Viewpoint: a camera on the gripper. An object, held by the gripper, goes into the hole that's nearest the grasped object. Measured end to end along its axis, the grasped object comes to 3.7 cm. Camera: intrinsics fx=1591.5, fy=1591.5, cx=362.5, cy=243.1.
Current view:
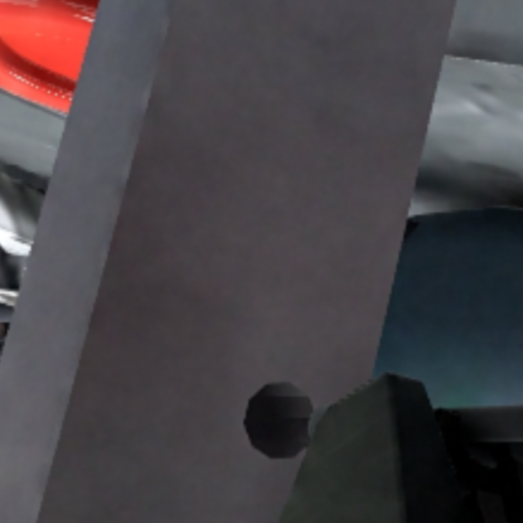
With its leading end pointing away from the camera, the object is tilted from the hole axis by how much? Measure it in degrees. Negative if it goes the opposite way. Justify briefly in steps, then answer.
Leading end at x=328, y=427
20 mm back along its center line: x=448, y=425
If it were straight, that would be at x=447, y=430
The difference has a component of 0.8 px away from the camera
At about 11.87 px/mm, that's 0.8 / 11.87 = 0.1 mm
Its tail end leans asin(0.1 / 20) = 0° that way
Final answer: 0
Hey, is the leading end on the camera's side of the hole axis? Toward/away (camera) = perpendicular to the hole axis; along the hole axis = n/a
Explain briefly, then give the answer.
Leading end at x=328, y=427, hole at x=280, y=420
Gap along the axis ≈ 18.5 mm
Pushed straight in, it lands at x=242, y=425
Its miss has a component of 37.9 px towards the camera
Scale that way ≈ 9.68 px/mm
Offset = 37.9 / 9.68 = 3.9 mm
Final answer: yes
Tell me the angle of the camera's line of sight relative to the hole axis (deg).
24°
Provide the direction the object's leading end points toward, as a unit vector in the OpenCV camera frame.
[-0.46, 0.11, 0.88]
